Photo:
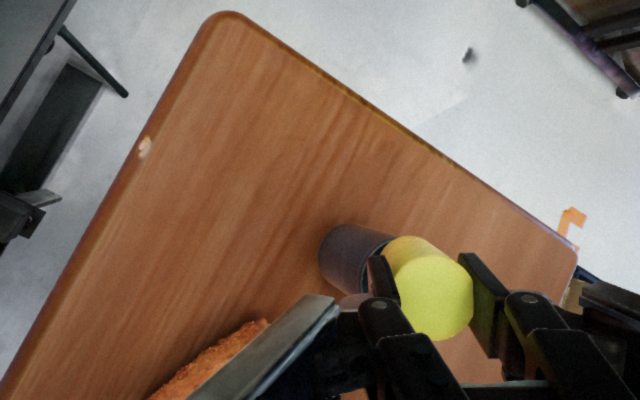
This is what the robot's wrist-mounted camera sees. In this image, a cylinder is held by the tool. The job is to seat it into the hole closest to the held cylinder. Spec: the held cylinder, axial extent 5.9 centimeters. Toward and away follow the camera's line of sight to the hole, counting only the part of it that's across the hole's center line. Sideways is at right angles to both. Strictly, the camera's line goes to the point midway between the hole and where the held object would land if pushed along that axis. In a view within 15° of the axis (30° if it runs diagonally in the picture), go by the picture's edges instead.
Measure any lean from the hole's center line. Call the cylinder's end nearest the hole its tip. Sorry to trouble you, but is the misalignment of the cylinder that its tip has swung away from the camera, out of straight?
Yes

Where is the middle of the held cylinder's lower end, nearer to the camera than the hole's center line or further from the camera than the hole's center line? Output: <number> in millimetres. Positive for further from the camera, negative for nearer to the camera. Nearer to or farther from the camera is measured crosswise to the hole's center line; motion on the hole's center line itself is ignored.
-9.9

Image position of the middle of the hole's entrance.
x=397, y=279

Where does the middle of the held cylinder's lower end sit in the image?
x=409, y=266

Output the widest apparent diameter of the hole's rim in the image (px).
79

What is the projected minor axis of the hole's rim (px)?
66

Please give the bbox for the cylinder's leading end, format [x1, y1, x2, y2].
[378, 235, 440, 296]

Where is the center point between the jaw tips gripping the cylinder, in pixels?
x=420, y=277

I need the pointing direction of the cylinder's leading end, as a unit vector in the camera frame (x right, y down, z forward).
[0.07, -0.03, 1.00]

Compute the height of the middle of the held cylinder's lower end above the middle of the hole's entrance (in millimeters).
18.5

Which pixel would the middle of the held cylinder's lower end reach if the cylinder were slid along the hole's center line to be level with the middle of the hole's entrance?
x=389, y=258

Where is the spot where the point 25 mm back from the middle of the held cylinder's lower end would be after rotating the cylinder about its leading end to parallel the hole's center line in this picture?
x=441, y=279
